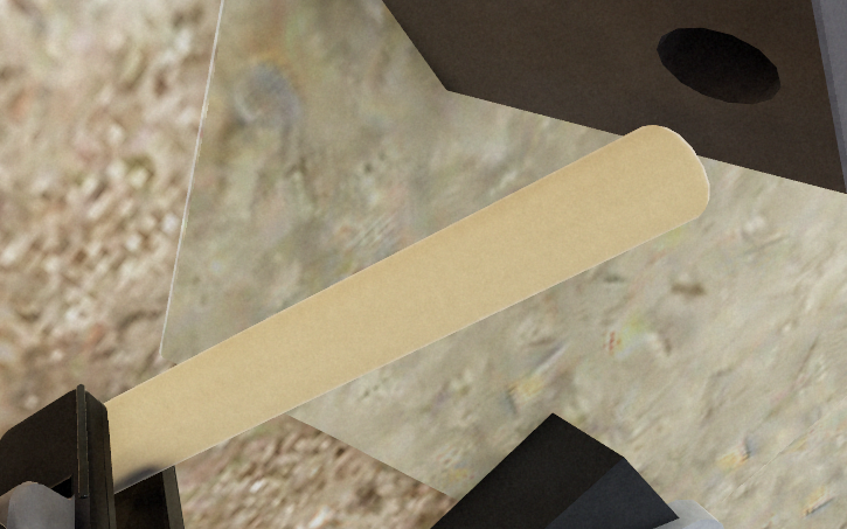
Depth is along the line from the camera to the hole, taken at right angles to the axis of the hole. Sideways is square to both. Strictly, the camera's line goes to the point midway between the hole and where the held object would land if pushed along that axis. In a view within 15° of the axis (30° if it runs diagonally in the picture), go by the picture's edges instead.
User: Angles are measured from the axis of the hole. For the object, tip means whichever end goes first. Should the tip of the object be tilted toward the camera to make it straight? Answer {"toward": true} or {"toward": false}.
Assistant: {"toward": false}

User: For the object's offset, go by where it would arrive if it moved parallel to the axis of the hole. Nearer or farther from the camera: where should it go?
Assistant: farther

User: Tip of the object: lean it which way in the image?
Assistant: Left

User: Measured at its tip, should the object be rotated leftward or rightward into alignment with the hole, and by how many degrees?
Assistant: Leftward, 23°

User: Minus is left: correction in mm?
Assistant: -5.2 mm

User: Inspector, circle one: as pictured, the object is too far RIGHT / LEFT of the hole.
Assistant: Right
